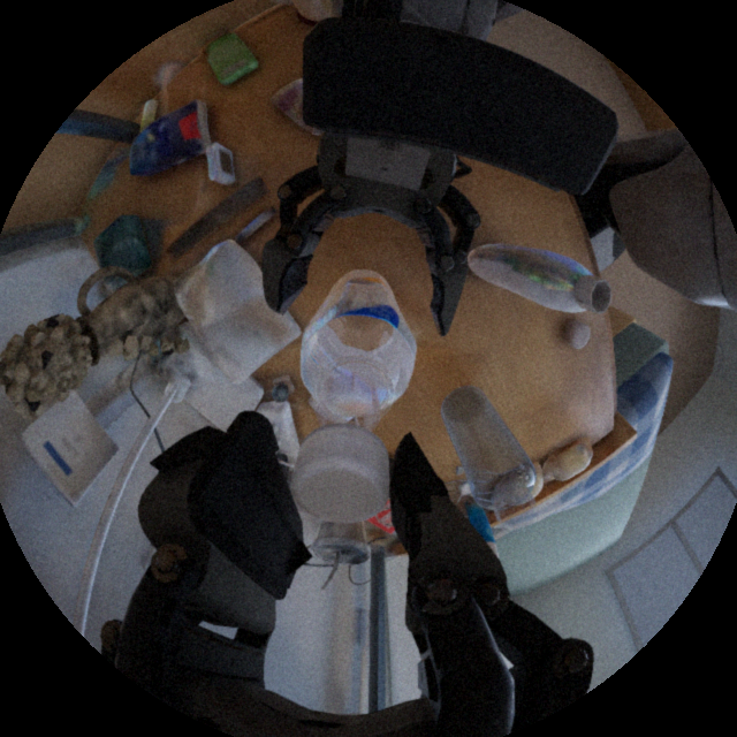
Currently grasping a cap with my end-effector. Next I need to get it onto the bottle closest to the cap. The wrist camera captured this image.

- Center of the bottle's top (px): [347, 416]
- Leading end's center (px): [343, 458]
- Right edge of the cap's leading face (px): [387, 462]
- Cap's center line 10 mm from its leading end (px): [341, 479]
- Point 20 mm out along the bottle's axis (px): [343, 455]
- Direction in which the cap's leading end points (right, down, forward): [0.00, -0.38, 0.92]
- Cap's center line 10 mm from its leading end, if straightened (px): [341, 481]
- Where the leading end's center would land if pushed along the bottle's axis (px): [346, 429]
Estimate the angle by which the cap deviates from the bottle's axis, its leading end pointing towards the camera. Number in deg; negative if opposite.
-4
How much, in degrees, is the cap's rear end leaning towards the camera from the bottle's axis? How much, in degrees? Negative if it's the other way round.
4
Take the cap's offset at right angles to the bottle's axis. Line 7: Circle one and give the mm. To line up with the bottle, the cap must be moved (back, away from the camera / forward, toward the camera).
Forward, toward the camera, 6 mm
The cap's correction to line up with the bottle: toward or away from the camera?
Toward
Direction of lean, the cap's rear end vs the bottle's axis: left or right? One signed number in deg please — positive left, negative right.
1
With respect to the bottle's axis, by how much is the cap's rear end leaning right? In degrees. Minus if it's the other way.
-1
